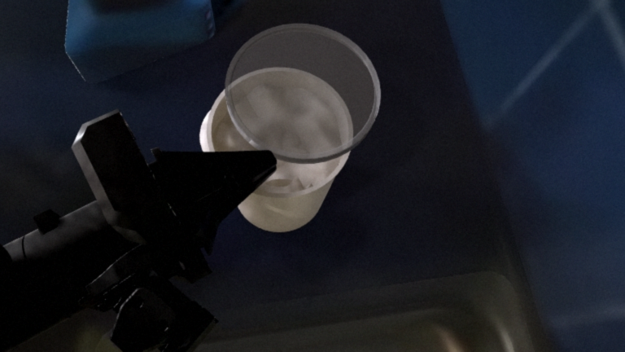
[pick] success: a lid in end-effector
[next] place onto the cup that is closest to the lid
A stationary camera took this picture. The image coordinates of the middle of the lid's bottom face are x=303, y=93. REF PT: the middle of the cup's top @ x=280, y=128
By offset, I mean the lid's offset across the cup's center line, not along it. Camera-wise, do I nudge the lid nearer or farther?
nearer
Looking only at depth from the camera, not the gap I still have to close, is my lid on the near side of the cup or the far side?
It's on the far side.
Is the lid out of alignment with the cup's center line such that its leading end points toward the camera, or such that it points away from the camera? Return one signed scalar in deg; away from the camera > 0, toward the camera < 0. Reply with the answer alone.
1
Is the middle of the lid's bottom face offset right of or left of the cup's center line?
Right
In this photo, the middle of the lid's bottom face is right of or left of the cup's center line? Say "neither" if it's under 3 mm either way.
Right
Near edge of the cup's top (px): x=275, y=198
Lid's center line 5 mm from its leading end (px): x=303, y=89
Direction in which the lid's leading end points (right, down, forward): [-0.09, 0.36, 0.93]
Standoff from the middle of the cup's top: 16 mm
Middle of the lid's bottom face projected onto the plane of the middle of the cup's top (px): x=301, y=104
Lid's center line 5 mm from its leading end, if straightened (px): x=303, y=89
